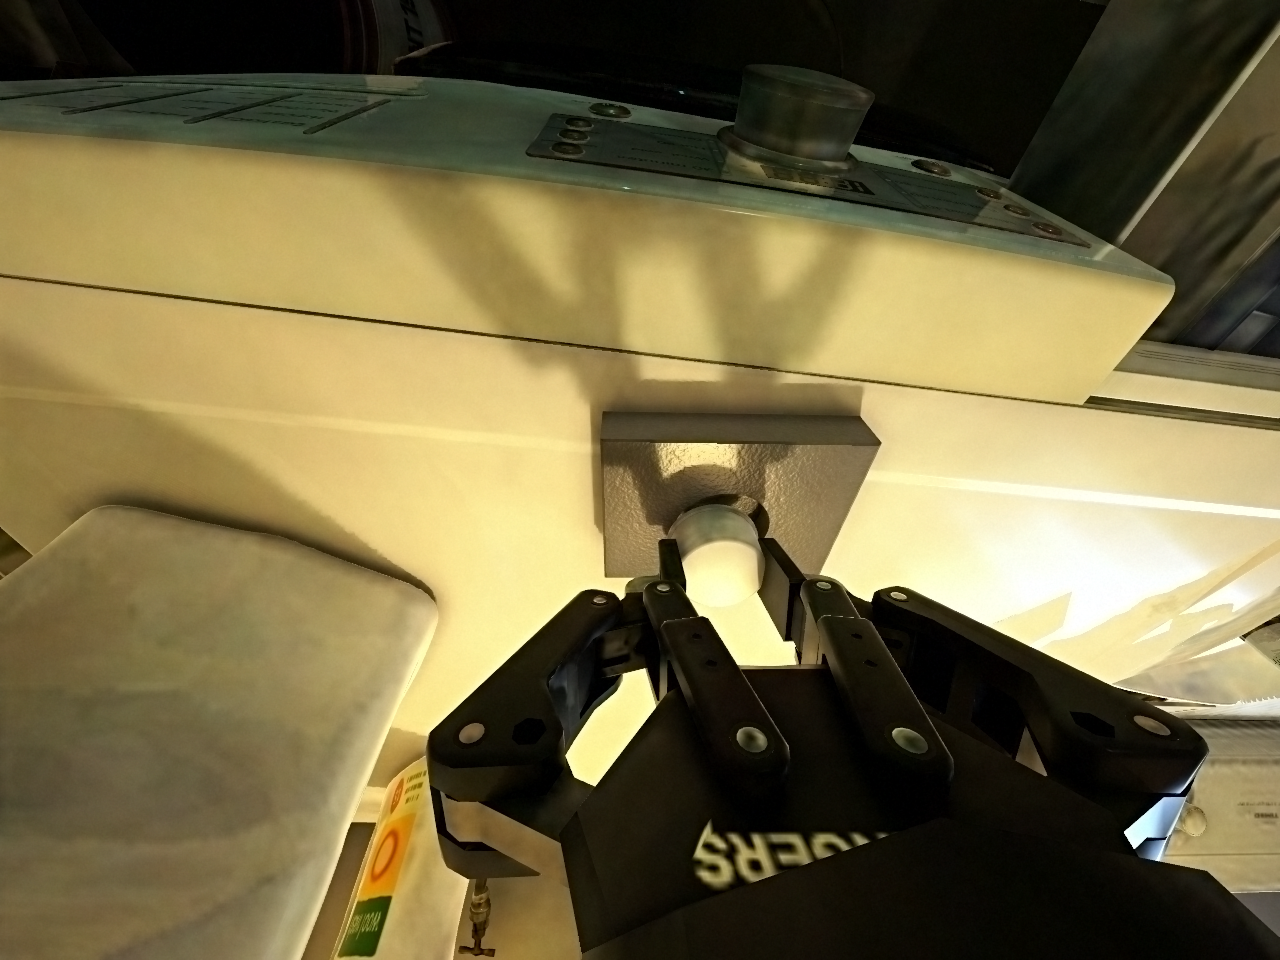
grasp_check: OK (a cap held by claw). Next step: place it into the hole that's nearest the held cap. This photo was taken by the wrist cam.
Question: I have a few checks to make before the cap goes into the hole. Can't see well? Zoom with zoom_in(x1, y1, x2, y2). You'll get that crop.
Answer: zoom_in(630, 440, 850, 660)
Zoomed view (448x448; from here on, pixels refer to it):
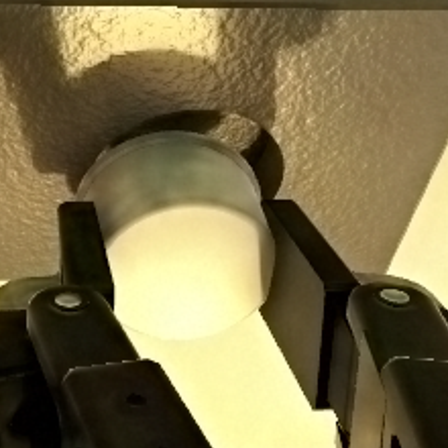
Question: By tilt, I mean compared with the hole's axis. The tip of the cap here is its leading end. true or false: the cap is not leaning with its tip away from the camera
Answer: false
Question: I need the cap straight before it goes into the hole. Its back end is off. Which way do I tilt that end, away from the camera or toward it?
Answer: Away from the camera.
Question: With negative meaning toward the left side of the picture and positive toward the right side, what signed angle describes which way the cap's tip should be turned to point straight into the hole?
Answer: +2°
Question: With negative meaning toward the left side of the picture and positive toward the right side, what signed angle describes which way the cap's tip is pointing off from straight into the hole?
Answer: -2°
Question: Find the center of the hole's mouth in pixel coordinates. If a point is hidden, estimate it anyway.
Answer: (186, 181)
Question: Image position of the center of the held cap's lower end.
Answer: (166, 207)
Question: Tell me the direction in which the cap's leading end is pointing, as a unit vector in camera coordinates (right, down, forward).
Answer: [-0.01, -0.48, 0.87]
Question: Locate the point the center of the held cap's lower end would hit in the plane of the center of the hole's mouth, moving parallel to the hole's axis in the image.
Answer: (161, 185)
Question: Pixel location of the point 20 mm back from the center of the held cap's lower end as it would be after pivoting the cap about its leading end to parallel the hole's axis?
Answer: (182, 287)
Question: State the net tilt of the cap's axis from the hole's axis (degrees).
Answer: 10 degrees
